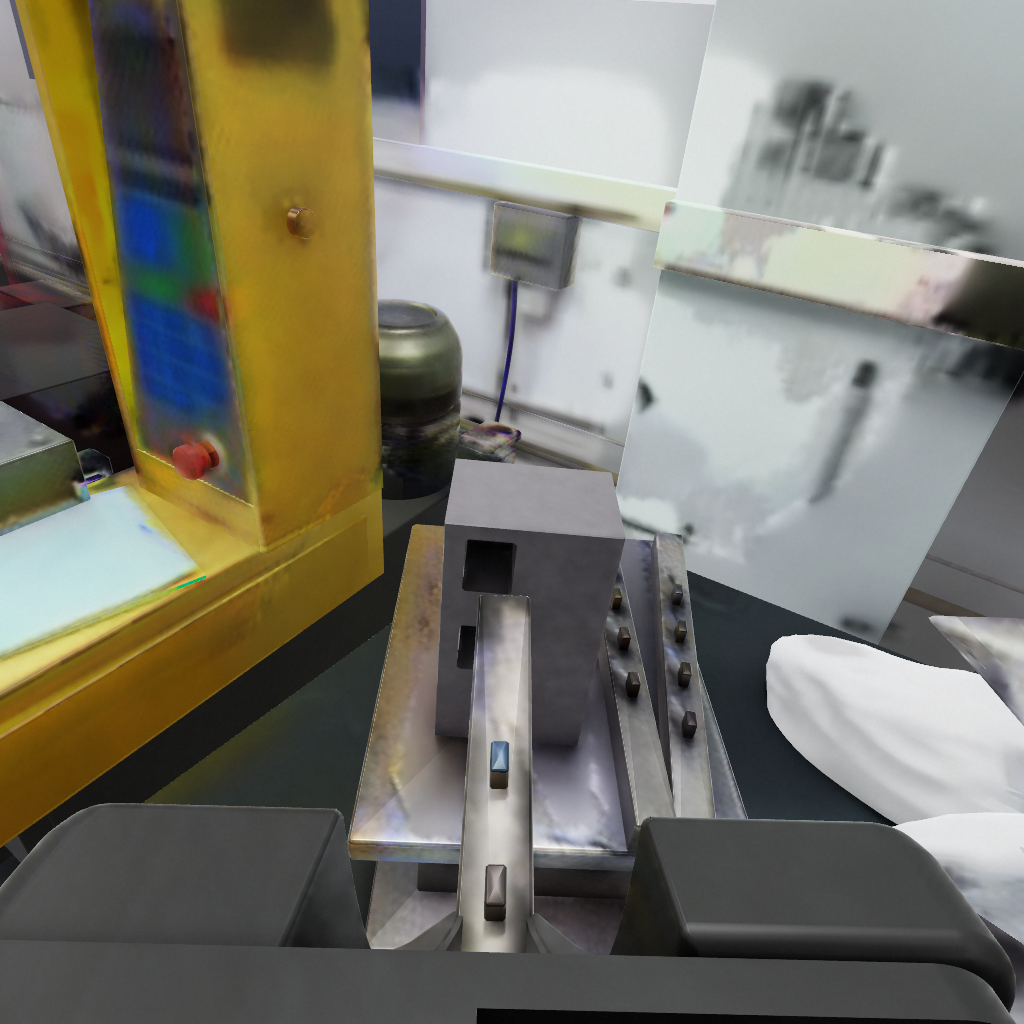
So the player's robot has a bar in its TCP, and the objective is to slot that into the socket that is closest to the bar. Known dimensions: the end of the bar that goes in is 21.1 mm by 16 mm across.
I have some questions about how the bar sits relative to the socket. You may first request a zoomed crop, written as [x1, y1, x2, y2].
[260, 430, 710, 880]
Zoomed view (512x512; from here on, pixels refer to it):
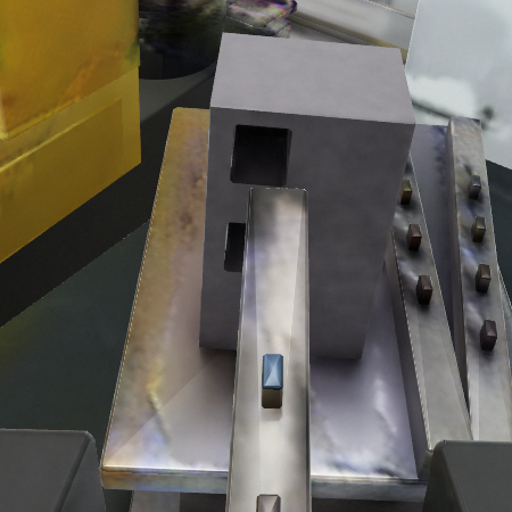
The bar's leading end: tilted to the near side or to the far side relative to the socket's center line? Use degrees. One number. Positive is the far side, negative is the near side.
-6
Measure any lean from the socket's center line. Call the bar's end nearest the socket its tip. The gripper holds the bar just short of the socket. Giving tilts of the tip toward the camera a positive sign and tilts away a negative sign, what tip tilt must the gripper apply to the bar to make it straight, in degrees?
-6°
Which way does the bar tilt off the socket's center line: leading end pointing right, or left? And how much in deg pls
0°
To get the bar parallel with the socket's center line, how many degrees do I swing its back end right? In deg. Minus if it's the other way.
0
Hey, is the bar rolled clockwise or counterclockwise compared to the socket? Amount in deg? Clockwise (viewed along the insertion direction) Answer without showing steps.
Counterclockwise, 4°
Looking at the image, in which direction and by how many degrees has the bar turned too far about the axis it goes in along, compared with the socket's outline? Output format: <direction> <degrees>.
counterclockwise 4
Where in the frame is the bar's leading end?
(277, 211)
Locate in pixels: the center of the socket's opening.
(260, 156)
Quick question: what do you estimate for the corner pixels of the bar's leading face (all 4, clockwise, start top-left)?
(248, 184), (307, 186), (304, 237), (248, 235)
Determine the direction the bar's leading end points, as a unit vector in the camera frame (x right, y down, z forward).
[0.01, -0.63, 0.77]
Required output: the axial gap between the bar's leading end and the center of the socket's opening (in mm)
24.7 mm
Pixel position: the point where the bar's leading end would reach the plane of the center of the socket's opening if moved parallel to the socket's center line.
(279, 156)
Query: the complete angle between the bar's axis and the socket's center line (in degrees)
6°
